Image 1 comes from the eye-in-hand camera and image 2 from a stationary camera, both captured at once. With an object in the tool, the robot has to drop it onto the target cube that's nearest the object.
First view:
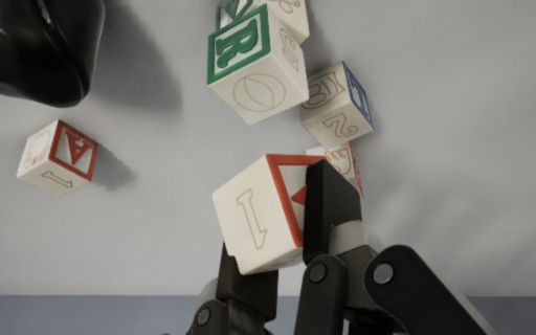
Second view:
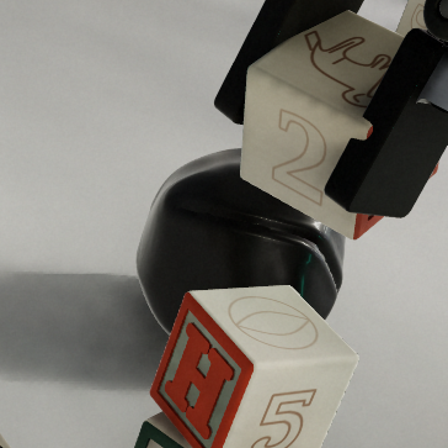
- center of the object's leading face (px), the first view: (268, 173)
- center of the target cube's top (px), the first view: (259, 93)
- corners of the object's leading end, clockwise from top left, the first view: (209, 193), (265, 152), (327, 154), (270, 190)
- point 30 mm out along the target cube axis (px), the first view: (262, 154)
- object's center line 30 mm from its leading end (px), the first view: (296, 257)
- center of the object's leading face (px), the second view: (337, 176)
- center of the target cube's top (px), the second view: (273, 322)
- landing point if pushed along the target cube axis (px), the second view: (278, 327)
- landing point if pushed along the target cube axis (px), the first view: (263, 91)

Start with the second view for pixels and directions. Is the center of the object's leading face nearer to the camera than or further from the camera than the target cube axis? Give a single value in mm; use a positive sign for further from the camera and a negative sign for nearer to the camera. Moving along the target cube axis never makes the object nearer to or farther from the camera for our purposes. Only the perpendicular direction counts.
-1.2

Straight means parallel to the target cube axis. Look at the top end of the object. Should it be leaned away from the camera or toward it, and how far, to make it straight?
Away from the camera, 18 degrees

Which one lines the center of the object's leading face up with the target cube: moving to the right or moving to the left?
left

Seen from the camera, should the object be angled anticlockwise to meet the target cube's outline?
No

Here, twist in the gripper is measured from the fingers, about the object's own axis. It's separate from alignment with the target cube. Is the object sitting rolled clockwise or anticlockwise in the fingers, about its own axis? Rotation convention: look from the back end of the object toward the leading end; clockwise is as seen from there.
anticlockwise

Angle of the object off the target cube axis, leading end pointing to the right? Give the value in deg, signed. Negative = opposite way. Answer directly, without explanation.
11

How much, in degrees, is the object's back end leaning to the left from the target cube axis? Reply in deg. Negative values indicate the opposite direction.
11

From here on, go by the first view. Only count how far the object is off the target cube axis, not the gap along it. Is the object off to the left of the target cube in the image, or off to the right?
It's off to the right.

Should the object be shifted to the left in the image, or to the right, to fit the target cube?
It should be shifted to the left.
